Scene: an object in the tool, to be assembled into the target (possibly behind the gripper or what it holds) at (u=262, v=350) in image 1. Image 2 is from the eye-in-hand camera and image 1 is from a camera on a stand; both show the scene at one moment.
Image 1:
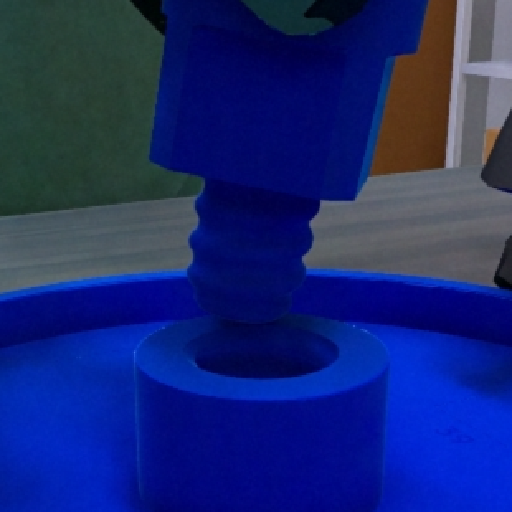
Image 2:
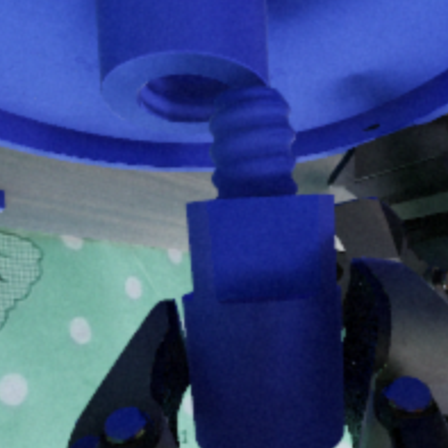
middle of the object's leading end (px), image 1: [240, 308]
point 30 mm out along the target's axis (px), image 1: [264, 174]
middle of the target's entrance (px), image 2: [189, 102]
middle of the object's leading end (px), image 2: [249, 96]
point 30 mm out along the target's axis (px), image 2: [194, 215]
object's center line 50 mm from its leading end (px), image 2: [261, 292]
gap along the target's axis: 0.0021 m
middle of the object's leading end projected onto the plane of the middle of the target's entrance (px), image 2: [248, 87]
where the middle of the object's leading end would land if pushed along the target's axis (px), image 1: [240, 319]

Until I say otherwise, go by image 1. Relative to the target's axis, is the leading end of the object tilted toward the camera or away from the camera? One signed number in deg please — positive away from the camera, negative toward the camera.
0

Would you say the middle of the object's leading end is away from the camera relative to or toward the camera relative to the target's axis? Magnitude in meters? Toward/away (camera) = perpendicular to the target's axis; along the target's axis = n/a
away, 0.0165 m

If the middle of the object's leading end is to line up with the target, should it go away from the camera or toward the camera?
toward

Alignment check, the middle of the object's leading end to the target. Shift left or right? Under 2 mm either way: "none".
right

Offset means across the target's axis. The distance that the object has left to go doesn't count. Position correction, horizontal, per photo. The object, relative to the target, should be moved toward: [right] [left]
Right

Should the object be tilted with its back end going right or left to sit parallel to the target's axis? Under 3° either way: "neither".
left
